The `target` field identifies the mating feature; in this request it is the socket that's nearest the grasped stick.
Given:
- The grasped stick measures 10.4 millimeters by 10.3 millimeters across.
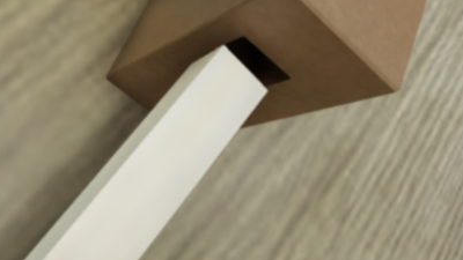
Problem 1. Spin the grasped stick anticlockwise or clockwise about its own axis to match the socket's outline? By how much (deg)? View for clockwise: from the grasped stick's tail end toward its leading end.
7° clockwise

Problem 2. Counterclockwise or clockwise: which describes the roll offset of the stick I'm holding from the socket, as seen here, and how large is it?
Counterclockwise, 7°.

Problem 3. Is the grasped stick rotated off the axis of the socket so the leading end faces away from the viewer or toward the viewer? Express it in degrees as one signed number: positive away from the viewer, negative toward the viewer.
0

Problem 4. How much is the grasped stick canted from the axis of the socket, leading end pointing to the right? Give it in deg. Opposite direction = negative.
12

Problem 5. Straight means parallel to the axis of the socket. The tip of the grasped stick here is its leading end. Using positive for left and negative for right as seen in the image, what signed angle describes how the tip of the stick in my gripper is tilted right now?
-12°

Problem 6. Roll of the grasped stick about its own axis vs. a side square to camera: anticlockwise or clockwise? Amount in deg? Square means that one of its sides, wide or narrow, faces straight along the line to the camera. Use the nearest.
15° clockwise

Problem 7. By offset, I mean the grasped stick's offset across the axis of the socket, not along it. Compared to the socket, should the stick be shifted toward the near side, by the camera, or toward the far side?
Toward the far side, 1 mm.

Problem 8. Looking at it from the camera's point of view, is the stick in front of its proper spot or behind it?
front
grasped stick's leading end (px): (228, 76)
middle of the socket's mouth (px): (243, 67)
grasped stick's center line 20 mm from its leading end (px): (156, 164)
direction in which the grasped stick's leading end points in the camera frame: [0.62, -0.72, 0.31]
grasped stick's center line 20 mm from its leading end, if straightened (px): (181, 179)
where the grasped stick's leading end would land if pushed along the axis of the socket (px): (235, 60)
